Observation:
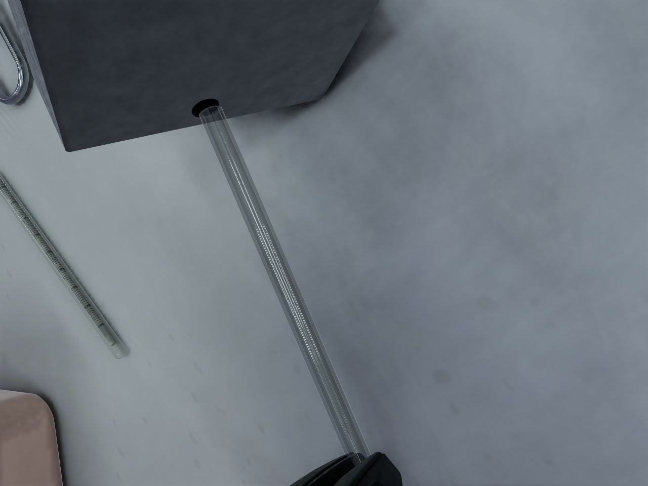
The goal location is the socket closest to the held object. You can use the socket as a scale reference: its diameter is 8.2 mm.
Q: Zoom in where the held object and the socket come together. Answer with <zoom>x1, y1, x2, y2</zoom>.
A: <zoom>120, 60, 280, 220</zoom>
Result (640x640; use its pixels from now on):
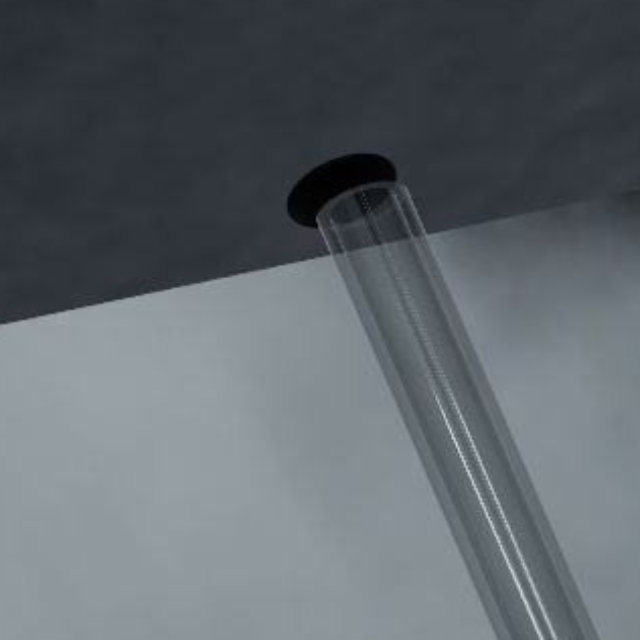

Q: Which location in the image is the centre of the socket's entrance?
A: [342, 191]

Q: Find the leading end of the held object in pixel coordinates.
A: [362, 206]

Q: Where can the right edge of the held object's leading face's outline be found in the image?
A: [406, 189]

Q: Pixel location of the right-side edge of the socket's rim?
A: [395, 167]

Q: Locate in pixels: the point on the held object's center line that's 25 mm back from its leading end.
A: [503, 535]

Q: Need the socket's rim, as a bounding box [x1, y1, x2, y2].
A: [286, 153, 396, 228]

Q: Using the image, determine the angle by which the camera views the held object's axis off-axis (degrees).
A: 67°

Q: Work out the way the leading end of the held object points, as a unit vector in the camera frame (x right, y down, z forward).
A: [-0.40, -0.92, 0.02]

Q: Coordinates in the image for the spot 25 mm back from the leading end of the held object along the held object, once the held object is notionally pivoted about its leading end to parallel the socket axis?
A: [519, 513]

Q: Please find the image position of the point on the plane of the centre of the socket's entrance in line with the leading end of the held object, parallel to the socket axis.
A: [345, 173]

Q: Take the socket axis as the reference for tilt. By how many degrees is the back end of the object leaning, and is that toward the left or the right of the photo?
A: 4°, toward the left.

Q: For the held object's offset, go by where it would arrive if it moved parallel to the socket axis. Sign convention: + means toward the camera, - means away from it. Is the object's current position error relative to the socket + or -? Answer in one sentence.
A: The error is +.

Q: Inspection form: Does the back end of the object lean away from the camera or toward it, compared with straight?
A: The back end leans 8° away from the camera.
